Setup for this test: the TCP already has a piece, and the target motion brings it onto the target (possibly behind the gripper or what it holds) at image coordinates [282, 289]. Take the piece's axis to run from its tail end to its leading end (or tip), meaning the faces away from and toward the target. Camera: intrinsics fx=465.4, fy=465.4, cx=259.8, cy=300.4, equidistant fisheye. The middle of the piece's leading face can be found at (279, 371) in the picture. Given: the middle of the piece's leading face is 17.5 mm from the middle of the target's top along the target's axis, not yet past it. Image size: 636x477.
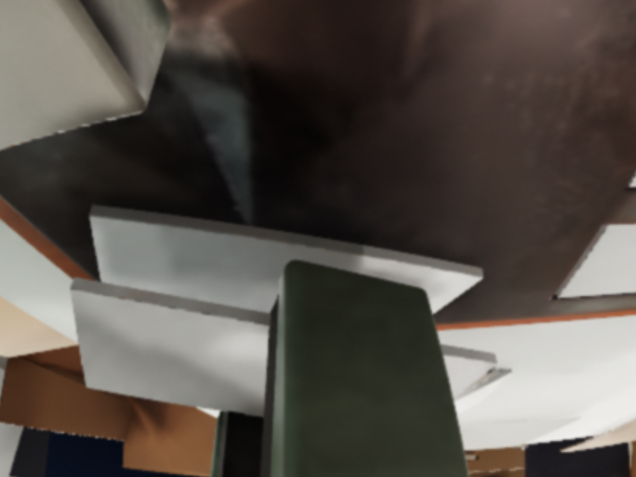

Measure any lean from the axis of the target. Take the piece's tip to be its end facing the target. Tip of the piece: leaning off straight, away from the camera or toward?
Away

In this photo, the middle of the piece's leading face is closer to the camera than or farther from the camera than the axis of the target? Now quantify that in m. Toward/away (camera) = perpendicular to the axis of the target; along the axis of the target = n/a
closer, 0.0007 m

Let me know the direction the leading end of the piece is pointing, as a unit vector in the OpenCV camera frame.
[0.04, -0.80, 0.60]

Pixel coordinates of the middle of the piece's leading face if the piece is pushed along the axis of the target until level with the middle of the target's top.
(281, 287)
